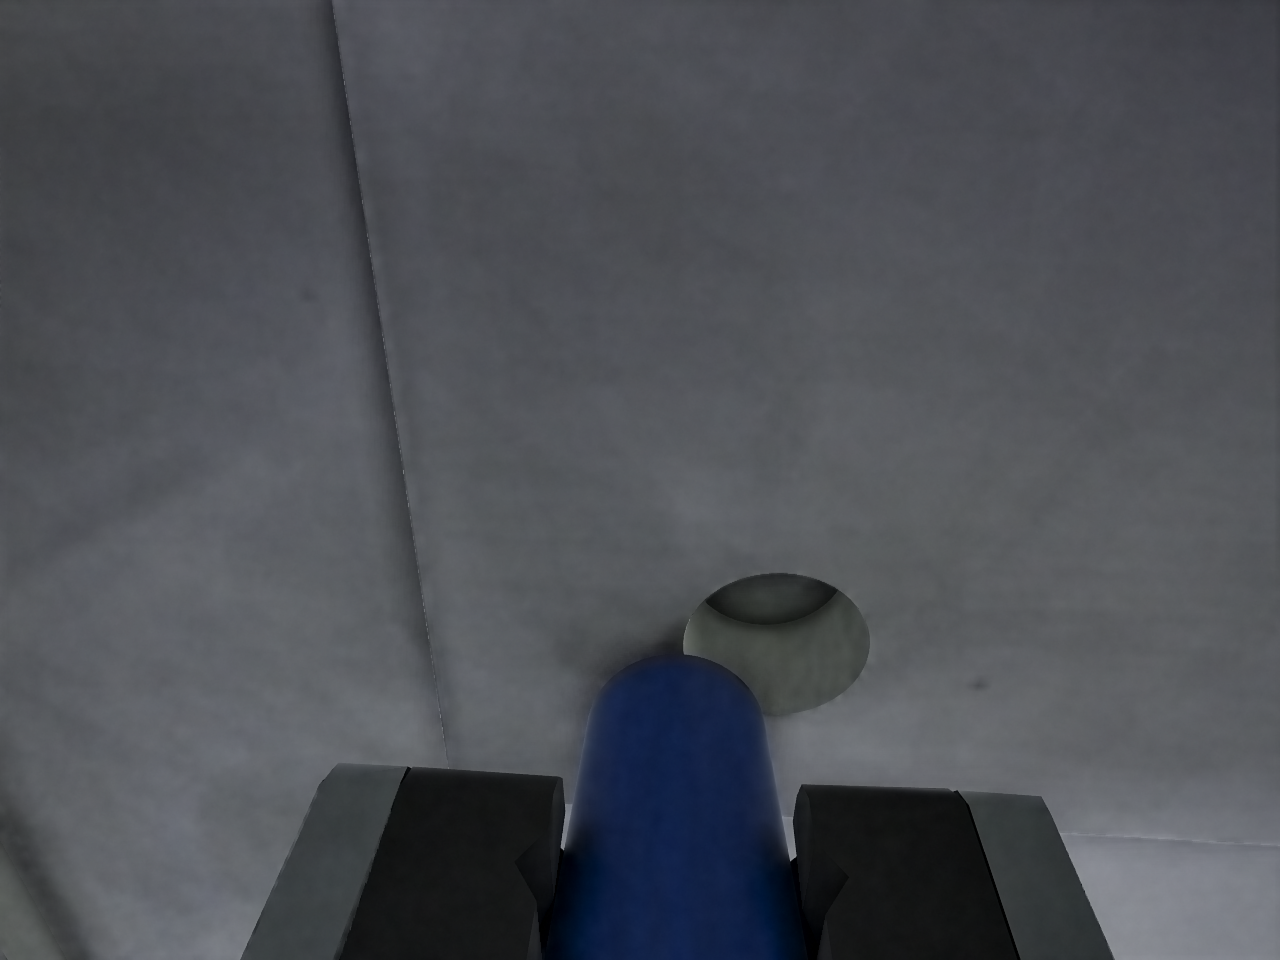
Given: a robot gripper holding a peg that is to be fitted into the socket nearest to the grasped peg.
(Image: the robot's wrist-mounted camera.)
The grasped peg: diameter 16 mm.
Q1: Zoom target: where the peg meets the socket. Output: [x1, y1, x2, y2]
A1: [320, 370, 910, 960]
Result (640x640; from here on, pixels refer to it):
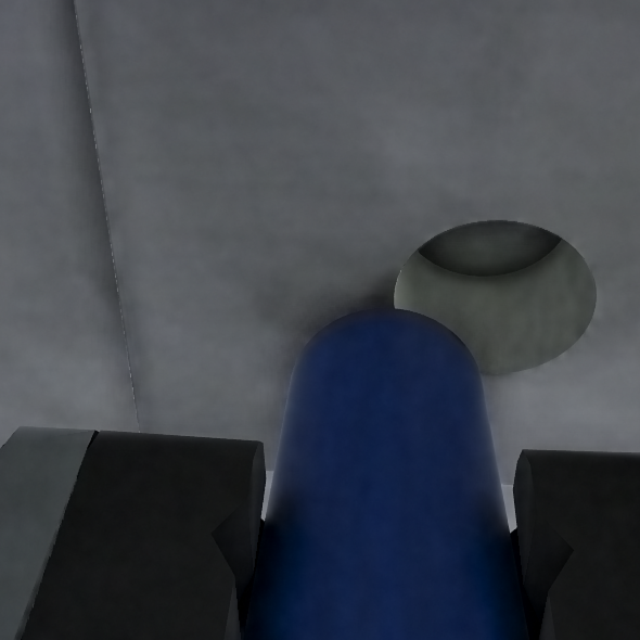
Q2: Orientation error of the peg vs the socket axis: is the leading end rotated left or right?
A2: Left
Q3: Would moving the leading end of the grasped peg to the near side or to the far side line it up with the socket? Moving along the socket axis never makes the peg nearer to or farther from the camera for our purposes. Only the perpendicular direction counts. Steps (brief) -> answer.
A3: Leading end at (385, 393), socket at (494, 301)
Gap along the axis ≈ 5.7 mm
Pushed straight in, it lands at (387, 344)
Its miss has a component of 41.3 px to the far side
Scale that way ≈ 8.7 px/mm
Offset = 41.3 / 8.7 = 4.7 mm
So: Near side
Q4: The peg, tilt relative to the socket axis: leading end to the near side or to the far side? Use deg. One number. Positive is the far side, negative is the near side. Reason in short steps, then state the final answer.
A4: If it were straight, the peg would be seen about 47° from end-on
It's seen about 31° from end-on
Its rear end leans 47 - 31 = 16° to the near side, so its leading end points to the far side
So: 16
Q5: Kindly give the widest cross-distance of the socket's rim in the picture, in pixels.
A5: 200
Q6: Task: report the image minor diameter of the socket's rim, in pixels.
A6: 151
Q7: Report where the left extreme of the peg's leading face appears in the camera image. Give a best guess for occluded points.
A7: (290, 395)
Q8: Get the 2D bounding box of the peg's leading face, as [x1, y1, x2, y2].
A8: [290, 305, 482, 476]
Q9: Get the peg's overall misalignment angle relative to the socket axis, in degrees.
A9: 15
